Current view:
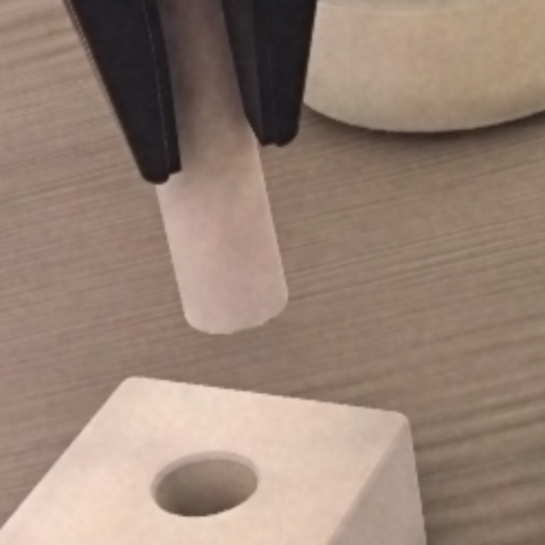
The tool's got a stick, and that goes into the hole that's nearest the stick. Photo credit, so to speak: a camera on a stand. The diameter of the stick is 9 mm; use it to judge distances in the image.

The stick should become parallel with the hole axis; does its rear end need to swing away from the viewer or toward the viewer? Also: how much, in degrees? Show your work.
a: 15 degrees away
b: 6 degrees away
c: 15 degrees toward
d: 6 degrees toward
If it were straight, the stick would be seen about 58° from end-on
It's seen about 64° from end-on
Its rear end leans 64 - 58 = 6° away from the viewer, so its bottom points toward the viewer
=> d

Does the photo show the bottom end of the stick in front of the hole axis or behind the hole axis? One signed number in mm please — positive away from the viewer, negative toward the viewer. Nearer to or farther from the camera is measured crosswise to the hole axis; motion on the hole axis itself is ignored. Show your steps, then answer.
Bottom at (237, 310), hole at (204, 480)
Gap along the axis ≈ 16.6 mm
Pushed straight in, it lands at (264, 465)
Its miss has a component of 4.3 px away from the viewer
Scale that way ≈ 6.46 px/mm
Offset = 4.3 / 6.46 = 0.7 mm
=> +0.7

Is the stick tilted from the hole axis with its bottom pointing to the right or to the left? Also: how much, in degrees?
Right, 2 degrees

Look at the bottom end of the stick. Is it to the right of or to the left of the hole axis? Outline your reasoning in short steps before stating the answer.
Bottom at (237, 310), hole at (204, 480)
Gap along the axis ≈ 16.6 mm
Pushed straight in, it lands at (264, 465)
Its miss has a component of 62.1 px to the right
Scale that way ≈ 11.27 px/mm
Offset = 62.1 / 11.27 = 5.5 mm
=> Right
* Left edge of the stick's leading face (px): (186, 321)
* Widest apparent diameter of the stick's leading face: 105 px
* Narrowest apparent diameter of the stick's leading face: 46 px
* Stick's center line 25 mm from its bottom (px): (179, 44)
